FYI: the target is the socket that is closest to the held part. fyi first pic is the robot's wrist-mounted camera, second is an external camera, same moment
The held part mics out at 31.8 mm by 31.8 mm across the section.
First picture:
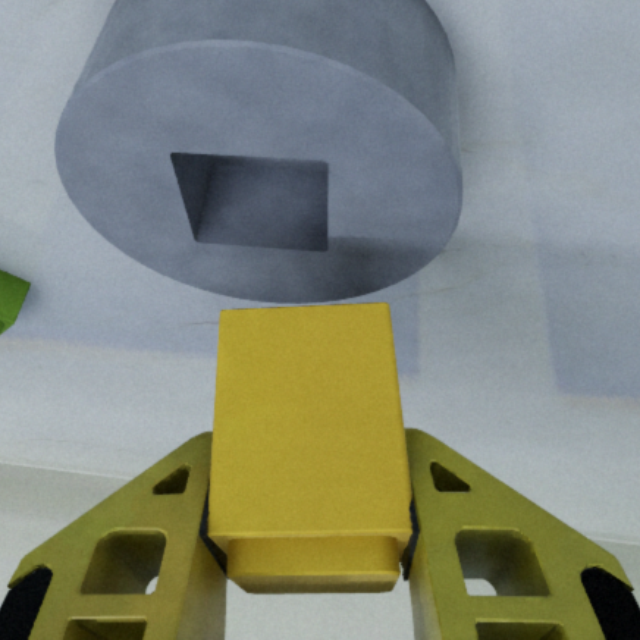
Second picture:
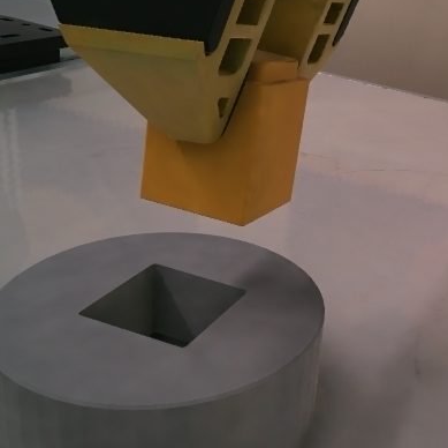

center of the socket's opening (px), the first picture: [254, 206]
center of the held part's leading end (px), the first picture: [308, 341]
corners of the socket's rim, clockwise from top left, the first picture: [168, 152], [328, 160], [327, 252], [195, 242]
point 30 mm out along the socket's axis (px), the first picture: [231, 324]
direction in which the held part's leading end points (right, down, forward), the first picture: [0.00, -0.81, 0.59]
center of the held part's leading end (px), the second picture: [219, 199]
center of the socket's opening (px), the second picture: [167, 301]
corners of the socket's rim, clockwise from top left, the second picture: [76, 314], [154, 262], [248, 290], [184, 348]
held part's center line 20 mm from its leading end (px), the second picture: [228, 133]
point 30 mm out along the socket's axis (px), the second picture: [168, 208]
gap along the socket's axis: 29.1 mm
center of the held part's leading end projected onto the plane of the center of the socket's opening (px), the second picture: [216, 284]
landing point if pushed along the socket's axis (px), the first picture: [320, 227]
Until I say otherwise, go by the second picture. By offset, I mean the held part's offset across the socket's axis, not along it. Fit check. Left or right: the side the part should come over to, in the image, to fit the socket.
Left
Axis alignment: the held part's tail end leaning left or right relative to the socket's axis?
right
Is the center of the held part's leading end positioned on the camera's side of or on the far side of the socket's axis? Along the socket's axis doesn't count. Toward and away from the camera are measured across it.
far side
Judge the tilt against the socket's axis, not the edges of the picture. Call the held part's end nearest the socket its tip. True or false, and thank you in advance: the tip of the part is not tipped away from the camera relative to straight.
True
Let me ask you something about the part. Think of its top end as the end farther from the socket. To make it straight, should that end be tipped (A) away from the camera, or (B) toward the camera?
B
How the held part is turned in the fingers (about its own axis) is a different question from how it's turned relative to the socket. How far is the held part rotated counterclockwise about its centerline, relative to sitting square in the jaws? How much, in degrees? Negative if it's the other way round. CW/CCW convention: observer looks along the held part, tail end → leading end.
+1
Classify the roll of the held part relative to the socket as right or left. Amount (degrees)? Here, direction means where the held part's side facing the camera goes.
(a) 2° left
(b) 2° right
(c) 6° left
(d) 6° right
b
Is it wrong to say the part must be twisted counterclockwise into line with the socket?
Yes
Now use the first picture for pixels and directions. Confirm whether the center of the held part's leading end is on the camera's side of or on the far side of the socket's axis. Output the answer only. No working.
far side
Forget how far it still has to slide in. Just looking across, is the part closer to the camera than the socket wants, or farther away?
farther away
